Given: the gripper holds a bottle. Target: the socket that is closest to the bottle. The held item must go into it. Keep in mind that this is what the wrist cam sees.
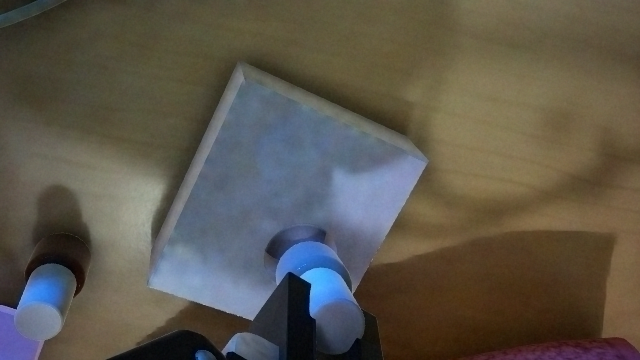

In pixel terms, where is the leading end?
(308, 272)
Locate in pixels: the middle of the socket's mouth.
(300, 257)
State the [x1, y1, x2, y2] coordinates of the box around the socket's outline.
[263, 223, 337, 289]
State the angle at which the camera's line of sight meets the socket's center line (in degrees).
29.9 degrees
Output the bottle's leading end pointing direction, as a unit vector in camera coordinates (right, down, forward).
[-0.18, -0.18, 0.97]
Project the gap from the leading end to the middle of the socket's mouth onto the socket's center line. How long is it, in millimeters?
29 mm
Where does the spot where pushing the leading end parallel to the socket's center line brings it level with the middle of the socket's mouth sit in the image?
(295, 230)
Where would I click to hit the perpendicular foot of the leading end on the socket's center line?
(314, 302)
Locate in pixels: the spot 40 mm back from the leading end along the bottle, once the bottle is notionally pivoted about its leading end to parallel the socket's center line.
(334, 354)
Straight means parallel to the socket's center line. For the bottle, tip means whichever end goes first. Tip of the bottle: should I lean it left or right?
Right.
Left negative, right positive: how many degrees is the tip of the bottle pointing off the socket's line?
-3.3°
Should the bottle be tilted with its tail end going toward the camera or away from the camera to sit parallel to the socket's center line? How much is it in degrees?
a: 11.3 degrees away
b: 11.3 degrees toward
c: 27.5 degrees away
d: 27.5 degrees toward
a
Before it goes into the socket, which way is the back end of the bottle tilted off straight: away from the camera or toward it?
The back end is tilted 11.3° toward the camera.
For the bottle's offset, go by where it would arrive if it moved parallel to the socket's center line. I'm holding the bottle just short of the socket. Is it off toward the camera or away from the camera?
It's off toward the camera.
